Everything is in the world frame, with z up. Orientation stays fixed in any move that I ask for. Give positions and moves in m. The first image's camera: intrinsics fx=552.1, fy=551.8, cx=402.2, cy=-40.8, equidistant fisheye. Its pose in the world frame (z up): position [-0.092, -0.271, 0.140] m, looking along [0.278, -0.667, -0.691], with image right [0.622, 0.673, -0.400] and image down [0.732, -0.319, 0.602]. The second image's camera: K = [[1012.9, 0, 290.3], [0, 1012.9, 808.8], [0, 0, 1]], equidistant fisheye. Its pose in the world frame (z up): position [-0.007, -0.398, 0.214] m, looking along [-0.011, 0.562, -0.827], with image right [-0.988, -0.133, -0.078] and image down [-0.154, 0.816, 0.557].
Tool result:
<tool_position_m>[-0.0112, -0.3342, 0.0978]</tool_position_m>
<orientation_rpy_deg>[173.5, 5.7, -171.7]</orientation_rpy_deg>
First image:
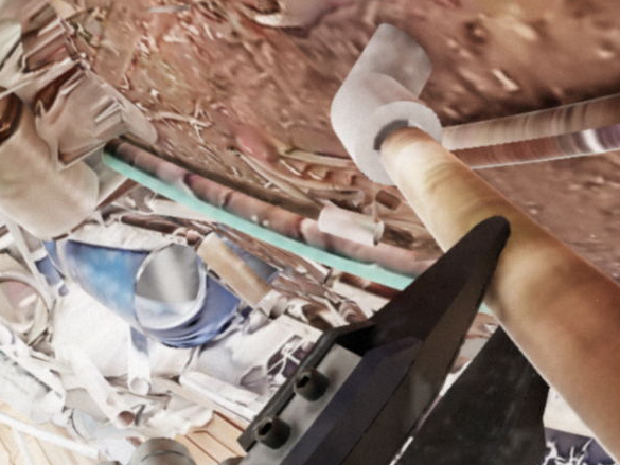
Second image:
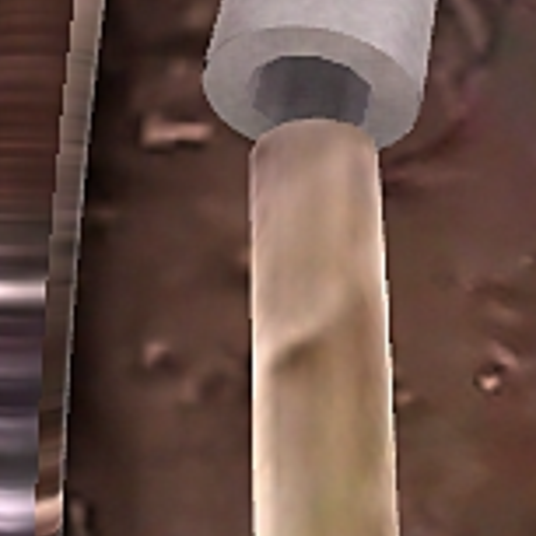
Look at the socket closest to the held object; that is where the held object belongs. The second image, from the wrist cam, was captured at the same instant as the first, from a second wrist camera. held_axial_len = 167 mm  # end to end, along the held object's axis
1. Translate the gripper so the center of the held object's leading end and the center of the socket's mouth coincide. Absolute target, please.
[-0.0089, -0.3437, 0.0917]
